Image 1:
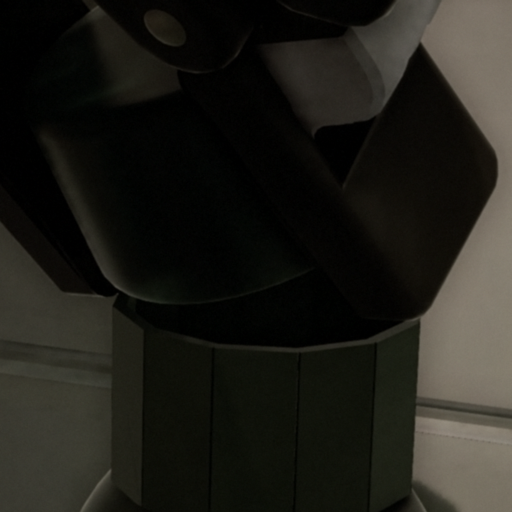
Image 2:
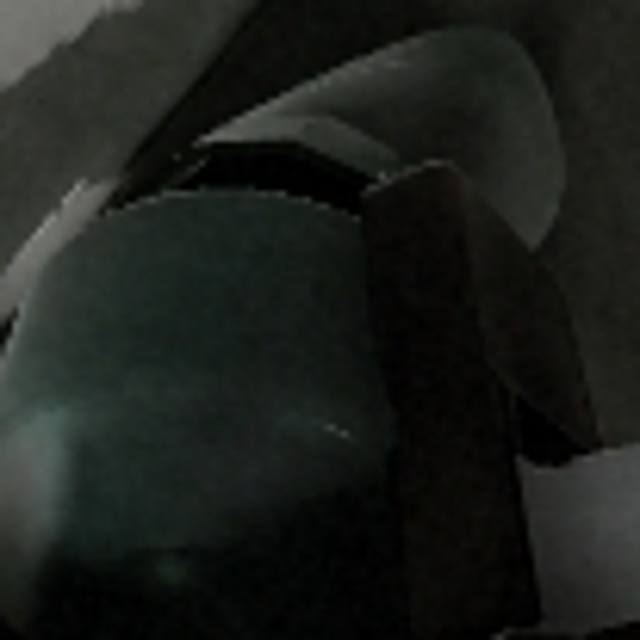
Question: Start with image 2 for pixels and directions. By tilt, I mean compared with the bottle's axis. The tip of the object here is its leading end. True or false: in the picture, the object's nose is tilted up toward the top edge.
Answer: True
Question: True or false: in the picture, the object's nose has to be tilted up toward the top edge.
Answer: False
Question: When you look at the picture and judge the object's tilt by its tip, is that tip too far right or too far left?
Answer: The tip is too far left.
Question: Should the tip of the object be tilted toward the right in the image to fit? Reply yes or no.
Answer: yes
